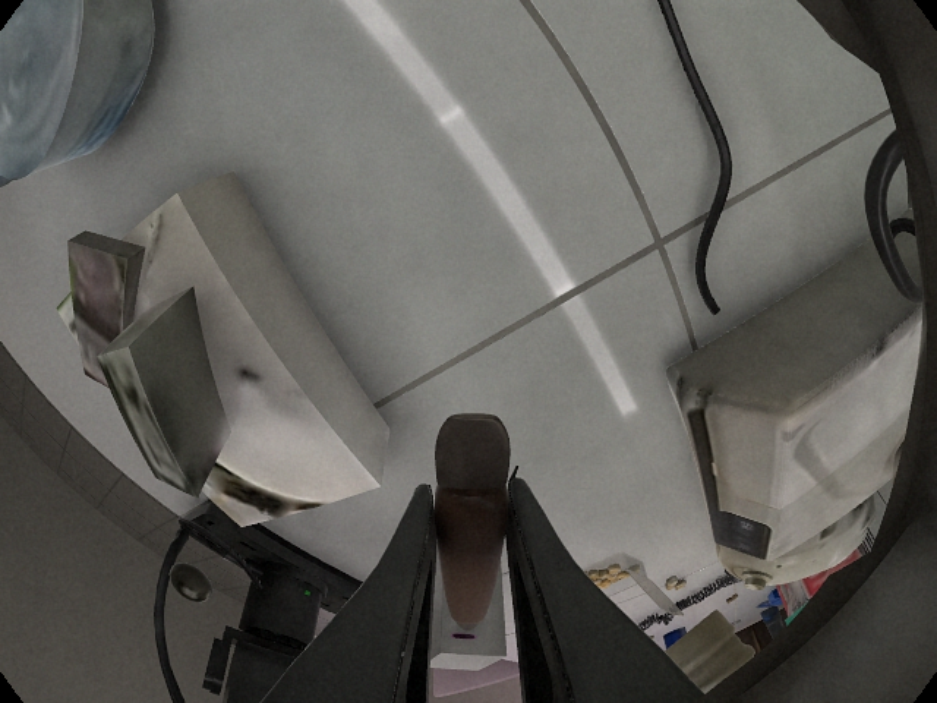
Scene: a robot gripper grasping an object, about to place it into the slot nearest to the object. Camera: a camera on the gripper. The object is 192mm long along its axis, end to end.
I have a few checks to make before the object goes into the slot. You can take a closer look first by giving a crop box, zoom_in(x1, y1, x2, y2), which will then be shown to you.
zoom_in(410, 540, 560, 690)
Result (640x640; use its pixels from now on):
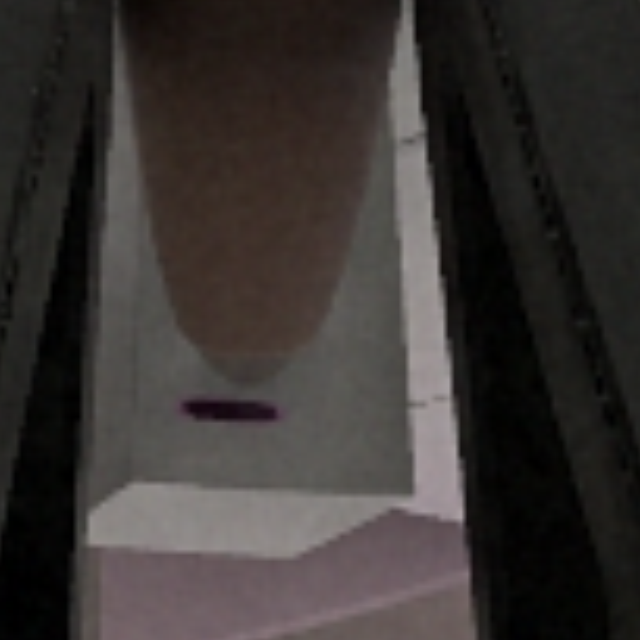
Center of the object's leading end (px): (247, 384)
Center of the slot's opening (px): (230, 410)
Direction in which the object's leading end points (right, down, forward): [-0.01, 0.78, 0.62]
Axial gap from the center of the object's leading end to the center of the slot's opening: 5.1 mm
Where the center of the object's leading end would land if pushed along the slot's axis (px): (236, 392)
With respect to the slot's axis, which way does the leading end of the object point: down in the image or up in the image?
Up
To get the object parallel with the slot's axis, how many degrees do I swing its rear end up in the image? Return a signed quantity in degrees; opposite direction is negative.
5
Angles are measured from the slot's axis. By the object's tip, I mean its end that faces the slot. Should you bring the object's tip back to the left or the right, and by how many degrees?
The left, 17°
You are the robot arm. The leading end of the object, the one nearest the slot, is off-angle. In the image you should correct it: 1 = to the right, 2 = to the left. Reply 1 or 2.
2
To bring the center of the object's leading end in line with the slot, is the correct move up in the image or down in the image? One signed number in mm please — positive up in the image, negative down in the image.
-2.8
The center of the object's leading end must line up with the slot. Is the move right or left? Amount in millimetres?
Left, 0.9 mm
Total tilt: 18 degrees
